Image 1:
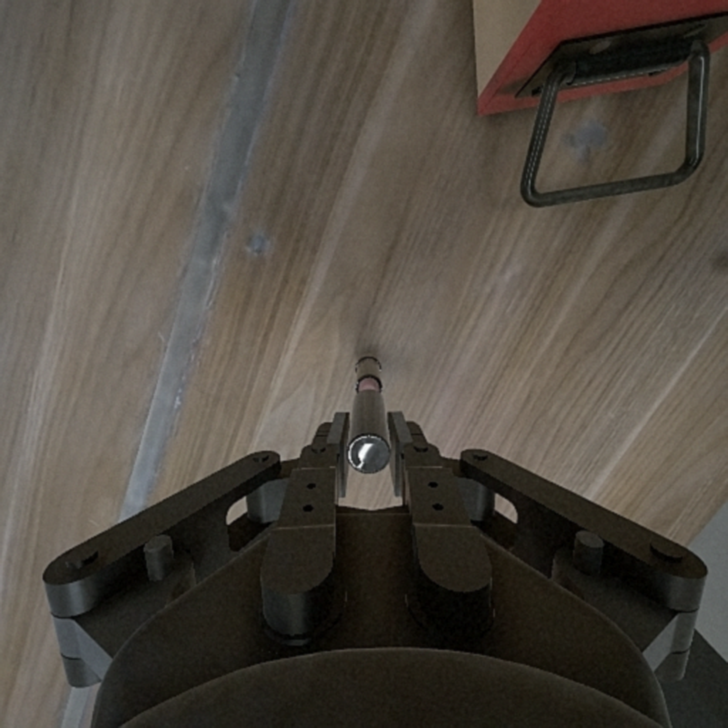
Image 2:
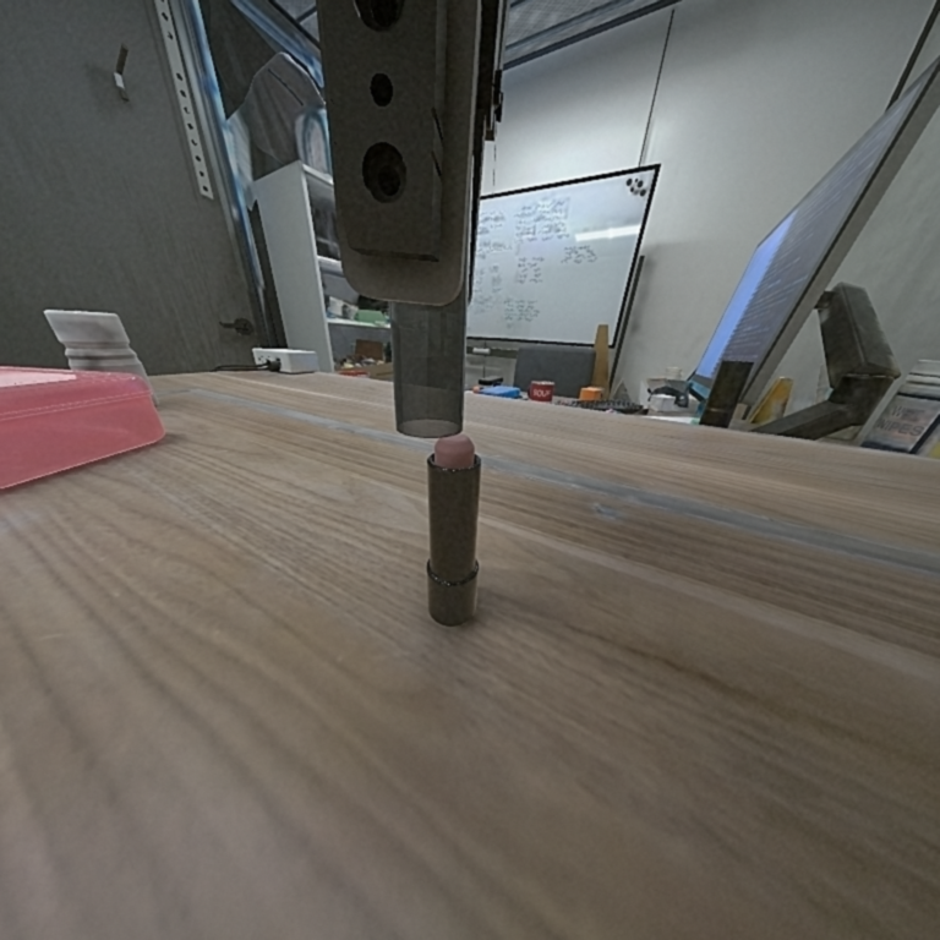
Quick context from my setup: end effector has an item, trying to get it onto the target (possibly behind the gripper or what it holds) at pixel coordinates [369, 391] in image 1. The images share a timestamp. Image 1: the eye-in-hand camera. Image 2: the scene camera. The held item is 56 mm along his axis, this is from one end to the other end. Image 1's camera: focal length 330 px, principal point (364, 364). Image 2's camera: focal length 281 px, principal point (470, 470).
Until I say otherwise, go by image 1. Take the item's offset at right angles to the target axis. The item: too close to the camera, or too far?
Too far
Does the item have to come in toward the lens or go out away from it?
in
